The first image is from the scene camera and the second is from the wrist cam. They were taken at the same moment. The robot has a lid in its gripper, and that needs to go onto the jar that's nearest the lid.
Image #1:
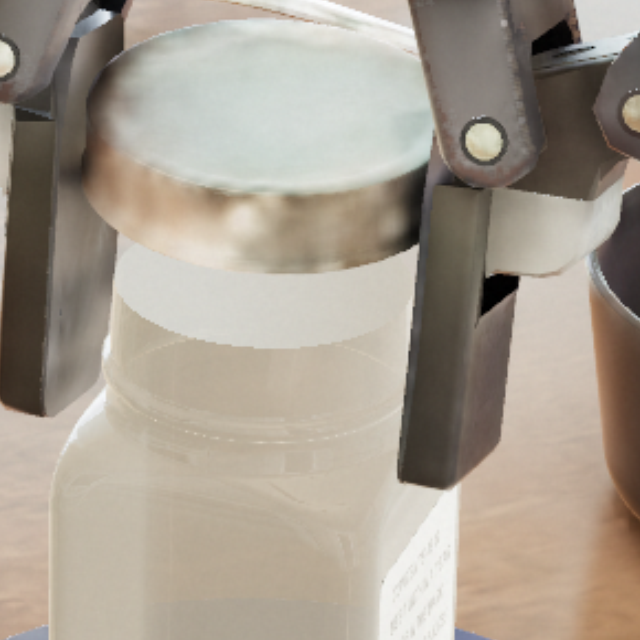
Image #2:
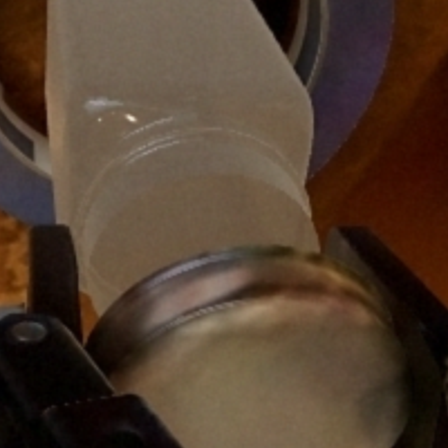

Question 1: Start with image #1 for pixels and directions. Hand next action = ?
Tilt the lid's rear end 4° further from the camera, pivoting on its leading end. Move the lid 5.4 mm further from the camera. Then push it straight on.
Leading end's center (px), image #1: (271, 181)
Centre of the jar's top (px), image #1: (264, 278)
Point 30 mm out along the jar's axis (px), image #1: (270, 52)
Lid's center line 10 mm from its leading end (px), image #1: (274, 108)
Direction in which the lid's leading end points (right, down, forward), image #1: [-0.07, 0.84, 0.53]
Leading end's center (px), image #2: (233, 364)
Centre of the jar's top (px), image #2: (203, 273)
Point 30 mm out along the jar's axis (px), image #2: (243, 410)
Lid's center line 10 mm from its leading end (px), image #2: (250, 417)
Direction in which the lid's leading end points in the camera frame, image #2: [-0.01, -0.56, 0.83]
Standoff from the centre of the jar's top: 15.6 mm
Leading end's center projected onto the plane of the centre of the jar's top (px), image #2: (214, 298)
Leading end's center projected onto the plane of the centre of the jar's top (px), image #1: (267, 298)
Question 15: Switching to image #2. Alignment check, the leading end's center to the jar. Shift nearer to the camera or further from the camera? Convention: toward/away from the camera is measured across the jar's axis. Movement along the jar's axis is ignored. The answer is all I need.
Nearer
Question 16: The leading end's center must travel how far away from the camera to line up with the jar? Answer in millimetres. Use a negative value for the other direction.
-5.4
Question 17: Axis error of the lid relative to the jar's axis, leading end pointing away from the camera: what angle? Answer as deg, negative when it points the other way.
-4
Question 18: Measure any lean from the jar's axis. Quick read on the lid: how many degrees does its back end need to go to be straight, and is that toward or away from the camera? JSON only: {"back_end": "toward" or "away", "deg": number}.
{"back_end": "toward", "deg": 4}
